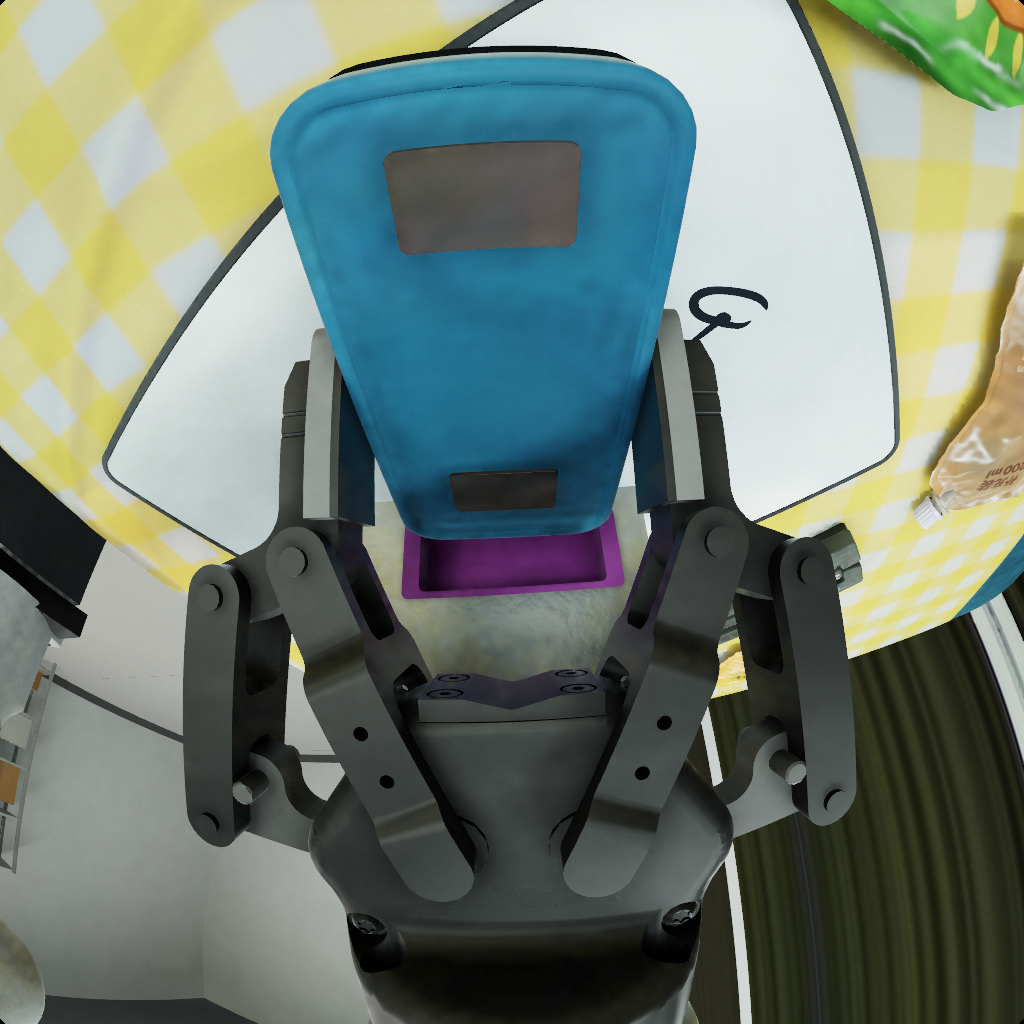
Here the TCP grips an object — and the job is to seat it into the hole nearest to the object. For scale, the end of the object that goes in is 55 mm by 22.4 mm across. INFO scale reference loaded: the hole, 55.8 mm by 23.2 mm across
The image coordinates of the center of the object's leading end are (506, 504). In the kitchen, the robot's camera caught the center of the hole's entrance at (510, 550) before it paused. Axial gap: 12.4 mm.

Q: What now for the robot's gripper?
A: Swing the object's tail end 3° toward the viewer, pivoting on its leading end. Move the object 9.0 mm toward the viewer. Then slide it straight in.
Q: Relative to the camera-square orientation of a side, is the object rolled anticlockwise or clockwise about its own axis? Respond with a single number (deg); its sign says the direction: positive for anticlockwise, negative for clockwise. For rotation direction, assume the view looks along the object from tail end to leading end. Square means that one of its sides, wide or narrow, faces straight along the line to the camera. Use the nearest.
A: -2
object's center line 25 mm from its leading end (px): (503, 451)
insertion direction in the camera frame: [0.03, 0.46, 0.89]
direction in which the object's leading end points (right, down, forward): [0.03, 0.51, 0.86]
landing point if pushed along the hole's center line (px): (508, 523)
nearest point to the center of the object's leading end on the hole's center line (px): (509, 533)
